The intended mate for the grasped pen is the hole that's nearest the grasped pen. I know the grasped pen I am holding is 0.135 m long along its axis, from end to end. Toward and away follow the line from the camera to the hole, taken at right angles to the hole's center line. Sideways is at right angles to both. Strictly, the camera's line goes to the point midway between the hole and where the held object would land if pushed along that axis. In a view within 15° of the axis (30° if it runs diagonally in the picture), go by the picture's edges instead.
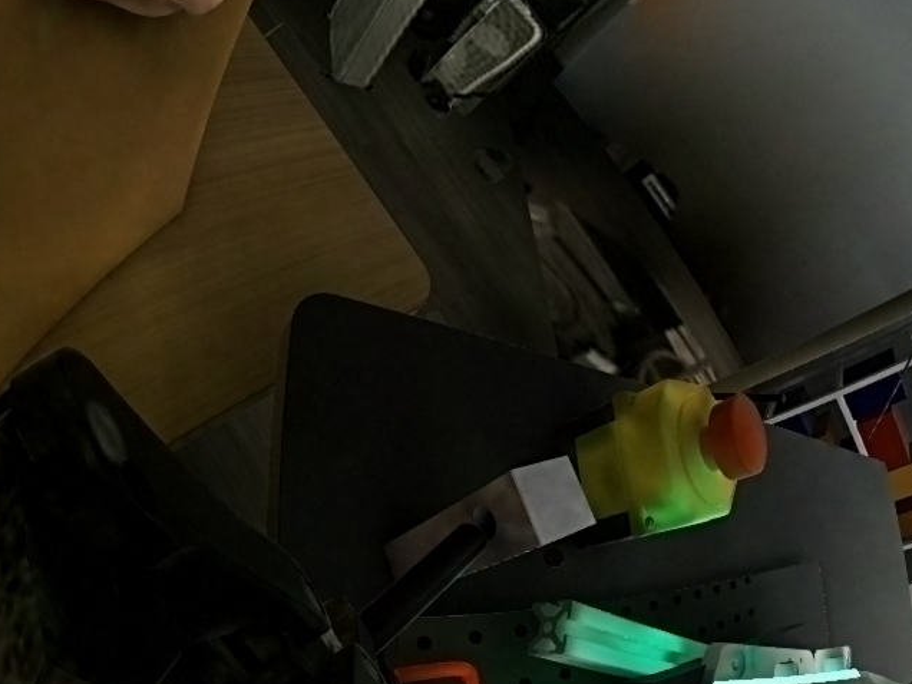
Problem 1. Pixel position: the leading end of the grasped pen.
[474, 534]

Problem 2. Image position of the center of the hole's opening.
[484, 523]

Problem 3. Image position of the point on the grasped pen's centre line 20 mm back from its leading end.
[435, 572]

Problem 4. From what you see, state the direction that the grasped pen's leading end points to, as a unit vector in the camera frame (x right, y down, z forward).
[0.56, -0.36, 0.75]

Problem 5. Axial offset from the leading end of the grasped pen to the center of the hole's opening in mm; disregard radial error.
5 mm

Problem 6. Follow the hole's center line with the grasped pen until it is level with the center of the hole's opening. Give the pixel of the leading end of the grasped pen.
[487, 530]

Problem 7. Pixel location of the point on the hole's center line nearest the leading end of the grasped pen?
[471, 527]

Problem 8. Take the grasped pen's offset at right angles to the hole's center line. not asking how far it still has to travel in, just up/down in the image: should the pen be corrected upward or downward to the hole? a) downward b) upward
b

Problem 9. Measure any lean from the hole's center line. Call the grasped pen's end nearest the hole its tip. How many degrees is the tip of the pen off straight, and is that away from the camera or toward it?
4°, away from the camera

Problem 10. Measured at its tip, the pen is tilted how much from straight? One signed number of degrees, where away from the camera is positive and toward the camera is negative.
+4°

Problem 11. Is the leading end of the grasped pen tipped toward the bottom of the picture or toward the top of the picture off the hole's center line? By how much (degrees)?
up, 21 deg
